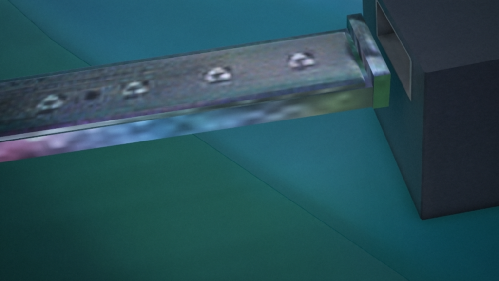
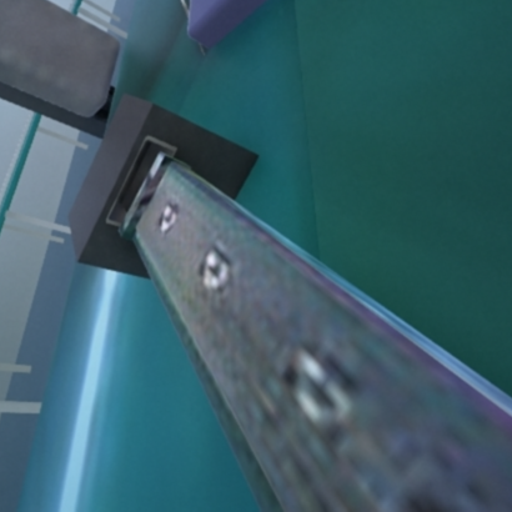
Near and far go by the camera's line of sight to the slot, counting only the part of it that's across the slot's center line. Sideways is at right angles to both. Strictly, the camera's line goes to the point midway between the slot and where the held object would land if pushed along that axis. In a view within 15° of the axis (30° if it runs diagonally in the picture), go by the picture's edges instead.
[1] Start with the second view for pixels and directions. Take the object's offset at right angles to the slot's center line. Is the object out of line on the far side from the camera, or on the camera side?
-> On the far side from the camera, 4.4 mm.
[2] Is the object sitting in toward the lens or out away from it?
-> out
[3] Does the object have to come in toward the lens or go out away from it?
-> in
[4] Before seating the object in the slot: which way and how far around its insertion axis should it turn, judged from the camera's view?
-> counterclockwise 2°
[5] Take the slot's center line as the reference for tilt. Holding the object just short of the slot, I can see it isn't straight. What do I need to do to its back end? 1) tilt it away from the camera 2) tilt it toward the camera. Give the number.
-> 1
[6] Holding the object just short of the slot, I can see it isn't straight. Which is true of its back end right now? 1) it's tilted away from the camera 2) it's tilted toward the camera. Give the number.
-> 2
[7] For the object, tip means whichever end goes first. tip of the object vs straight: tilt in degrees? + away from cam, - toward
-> +3°
